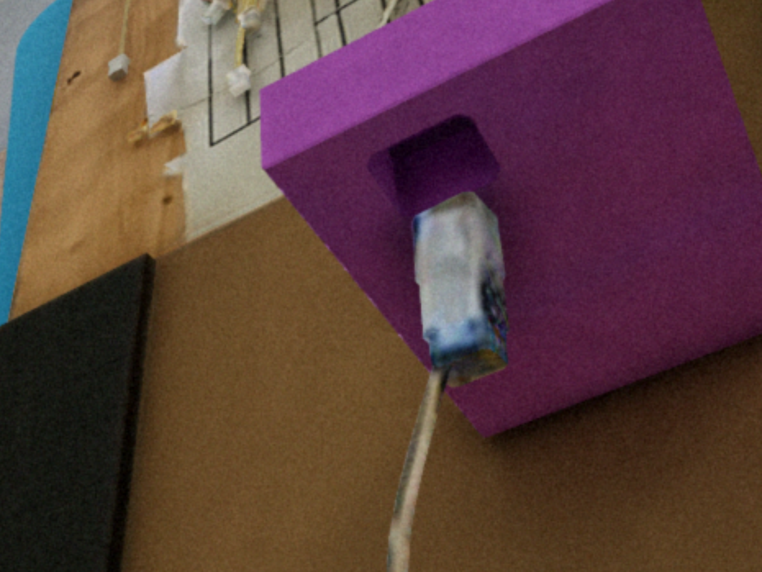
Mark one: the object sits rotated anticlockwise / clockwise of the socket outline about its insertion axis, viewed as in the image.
anticlockwise
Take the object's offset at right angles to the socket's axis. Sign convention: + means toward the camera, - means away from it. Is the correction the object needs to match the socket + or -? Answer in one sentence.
The correction is +.
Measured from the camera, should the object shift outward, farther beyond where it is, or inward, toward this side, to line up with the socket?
Inward
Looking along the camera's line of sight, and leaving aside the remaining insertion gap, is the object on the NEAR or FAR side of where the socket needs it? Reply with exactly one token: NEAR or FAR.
FAR
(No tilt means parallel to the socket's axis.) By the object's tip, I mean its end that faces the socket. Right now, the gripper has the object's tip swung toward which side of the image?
Right
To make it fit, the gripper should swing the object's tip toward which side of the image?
Left
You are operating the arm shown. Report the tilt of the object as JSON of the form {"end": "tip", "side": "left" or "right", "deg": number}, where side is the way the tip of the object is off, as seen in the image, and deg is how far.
{"end": "tip", "side": "right", "deg": 3}
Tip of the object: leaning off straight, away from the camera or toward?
Toward
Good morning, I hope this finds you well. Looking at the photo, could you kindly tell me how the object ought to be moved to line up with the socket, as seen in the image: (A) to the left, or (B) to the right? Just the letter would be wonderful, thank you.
A
